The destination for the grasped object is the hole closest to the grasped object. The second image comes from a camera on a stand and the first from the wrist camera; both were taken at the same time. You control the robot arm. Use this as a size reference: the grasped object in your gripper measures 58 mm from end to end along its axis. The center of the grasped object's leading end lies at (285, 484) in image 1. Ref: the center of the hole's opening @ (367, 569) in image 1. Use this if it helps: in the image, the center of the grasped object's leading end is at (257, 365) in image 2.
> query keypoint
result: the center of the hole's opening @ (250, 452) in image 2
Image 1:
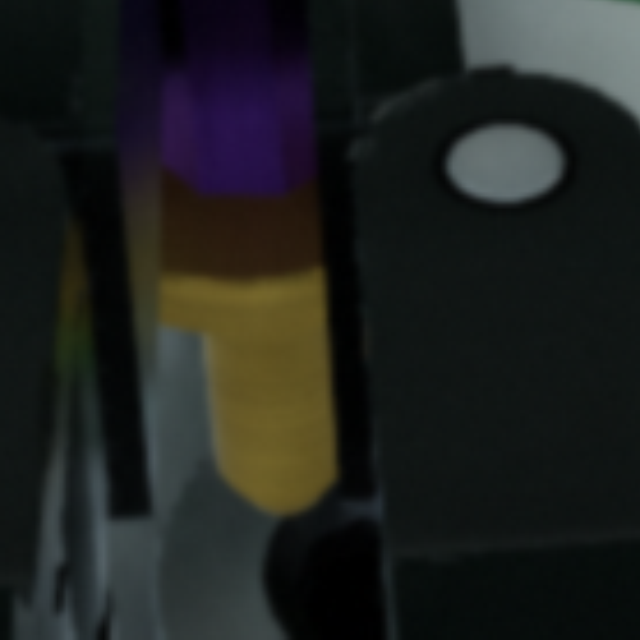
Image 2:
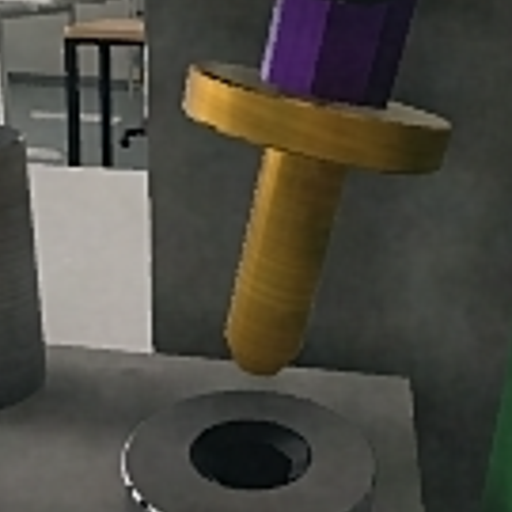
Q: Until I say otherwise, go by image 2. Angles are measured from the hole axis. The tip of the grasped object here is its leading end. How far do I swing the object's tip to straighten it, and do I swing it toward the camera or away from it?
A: 1.7°, away from the camera
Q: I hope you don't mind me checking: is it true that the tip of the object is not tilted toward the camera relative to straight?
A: No
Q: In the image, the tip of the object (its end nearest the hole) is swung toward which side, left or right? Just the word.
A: left
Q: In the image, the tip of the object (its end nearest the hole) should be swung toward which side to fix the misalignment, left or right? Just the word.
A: right
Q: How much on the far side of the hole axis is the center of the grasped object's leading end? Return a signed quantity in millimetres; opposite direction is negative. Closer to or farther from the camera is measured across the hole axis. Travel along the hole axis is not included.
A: 4.5
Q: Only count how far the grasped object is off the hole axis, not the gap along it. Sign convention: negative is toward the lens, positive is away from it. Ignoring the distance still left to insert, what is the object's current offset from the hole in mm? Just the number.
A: 4.5
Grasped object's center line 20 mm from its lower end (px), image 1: (262, 232)
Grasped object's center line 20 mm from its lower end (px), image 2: (302, 179)
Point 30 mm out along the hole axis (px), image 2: (261, 161)
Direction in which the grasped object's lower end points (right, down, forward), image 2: [-0.22, 0.90, 0.37]
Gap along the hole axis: 7.7 mm
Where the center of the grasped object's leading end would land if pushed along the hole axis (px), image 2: (254, 428)
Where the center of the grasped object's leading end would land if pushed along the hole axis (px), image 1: (295, 554)
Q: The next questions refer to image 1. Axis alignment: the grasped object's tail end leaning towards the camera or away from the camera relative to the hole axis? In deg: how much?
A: 10.1° away
